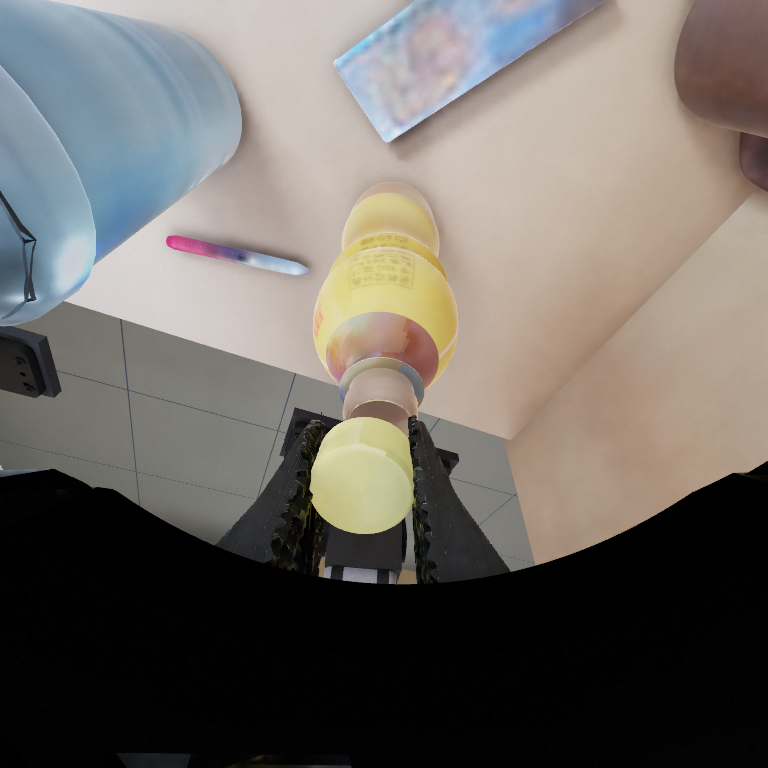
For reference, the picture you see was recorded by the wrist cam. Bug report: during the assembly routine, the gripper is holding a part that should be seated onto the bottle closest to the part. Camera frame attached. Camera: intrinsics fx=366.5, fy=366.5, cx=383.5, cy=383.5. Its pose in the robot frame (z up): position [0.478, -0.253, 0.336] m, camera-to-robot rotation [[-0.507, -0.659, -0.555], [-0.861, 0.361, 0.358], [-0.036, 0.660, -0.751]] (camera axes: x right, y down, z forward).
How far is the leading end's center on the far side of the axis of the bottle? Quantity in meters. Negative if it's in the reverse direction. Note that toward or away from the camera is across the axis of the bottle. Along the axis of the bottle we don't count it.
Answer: -0.001

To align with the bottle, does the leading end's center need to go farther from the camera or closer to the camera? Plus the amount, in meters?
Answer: 0.001 m farther

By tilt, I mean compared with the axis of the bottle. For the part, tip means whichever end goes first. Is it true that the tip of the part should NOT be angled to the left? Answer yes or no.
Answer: no

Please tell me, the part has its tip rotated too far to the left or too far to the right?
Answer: Too far to the right.

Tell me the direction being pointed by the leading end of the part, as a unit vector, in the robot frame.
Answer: [-0.32, 0.15, -0.94]

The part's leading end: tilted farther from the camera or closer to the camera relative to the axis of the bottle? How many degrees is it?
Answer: 21° farther

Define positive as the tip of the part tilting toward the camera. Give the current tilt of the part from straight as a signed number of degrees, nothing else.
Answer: -21

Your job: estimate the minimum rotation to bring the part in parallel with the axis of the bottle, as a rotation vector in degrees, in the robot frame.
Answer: [-9, -19, 0]

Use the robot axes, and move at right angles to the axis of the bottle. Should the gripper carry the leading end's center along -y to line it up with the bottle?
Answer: yes
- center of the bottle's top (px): (379, 423)
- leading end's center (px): (367, 460)
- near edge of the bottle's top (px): (381, 397)
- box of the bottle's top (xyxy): [344, 397, 415, 445]
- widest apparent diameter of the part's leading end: 97 px
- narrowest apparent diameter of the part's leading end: 83 px
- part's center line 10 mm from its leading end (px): (363, 478)
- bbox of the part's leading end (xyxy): [319, 416, 415, 500]
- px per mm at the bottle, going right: 2.8
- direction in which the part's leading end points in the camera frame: [0.06, -0.35, 0.93]
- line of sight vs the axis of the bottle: 47°
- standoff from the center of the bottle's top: 0.017 m
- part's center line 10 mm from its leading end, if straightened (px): (364, 487)
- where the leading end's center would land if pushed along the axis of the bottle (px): (370, 421)
